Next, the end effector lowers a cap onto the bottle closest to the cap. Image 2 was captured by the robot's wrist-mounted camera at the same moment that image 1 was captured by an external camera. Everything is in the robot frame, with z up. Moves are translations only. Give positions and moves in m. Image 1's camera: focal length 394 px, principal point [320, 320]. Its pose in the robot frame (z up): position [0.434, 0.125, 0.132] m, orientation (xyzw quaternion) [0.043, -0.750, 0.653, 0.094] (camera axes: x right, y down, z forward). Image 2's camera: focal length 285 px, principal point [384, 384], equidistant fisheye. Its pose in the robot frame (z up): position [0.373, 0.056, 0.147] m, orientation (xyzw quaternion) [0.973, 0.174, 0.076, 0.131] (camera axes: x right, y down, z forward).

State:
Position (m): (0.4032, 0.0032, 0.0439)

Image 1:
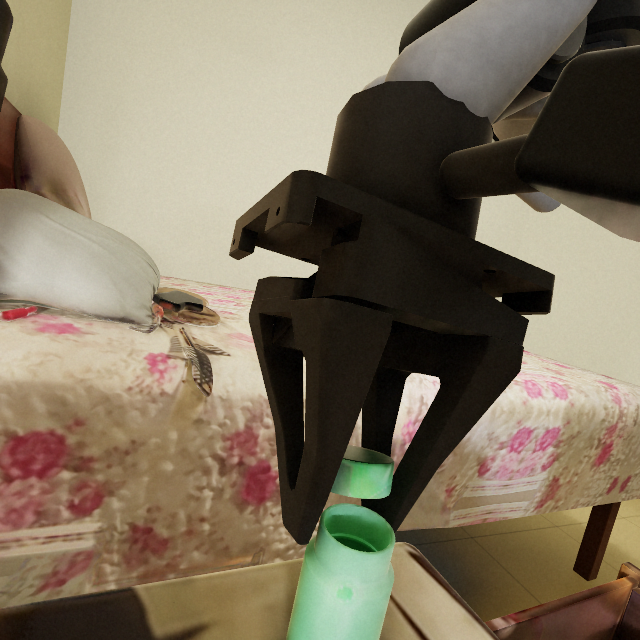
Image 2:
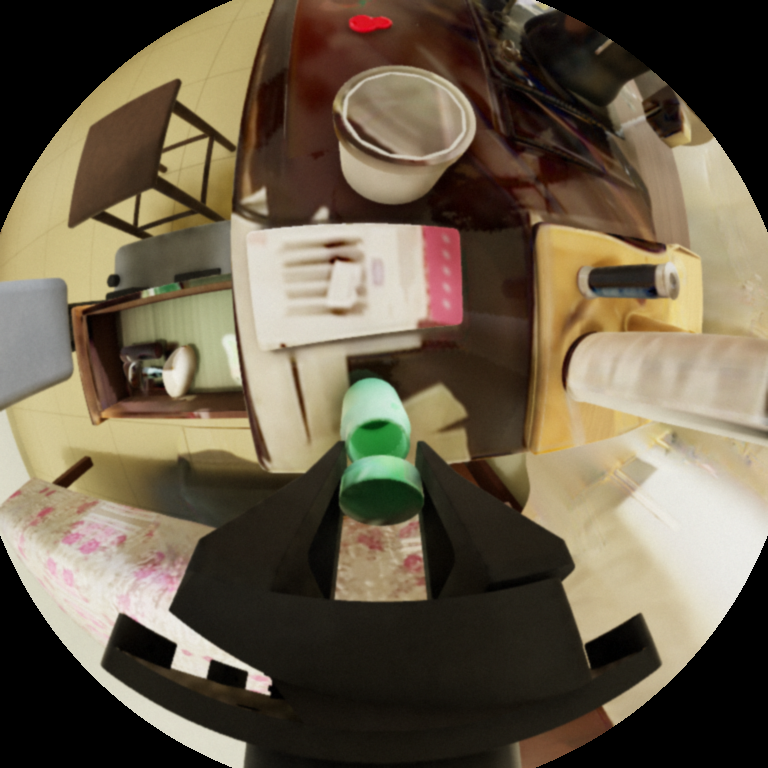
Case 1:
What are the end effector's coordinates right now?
(0.4032, 0.0032, 0.0439)
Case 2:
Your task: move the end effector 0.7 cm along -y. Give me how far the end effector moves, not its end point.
(0.0000, -0.0070, 0.0000)
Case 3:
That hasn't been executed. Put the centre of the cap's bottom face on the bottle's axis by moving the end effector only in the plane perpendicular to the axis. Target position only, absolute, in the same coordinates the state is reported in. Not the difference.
(0.3992, 0.0128, 0.0439)
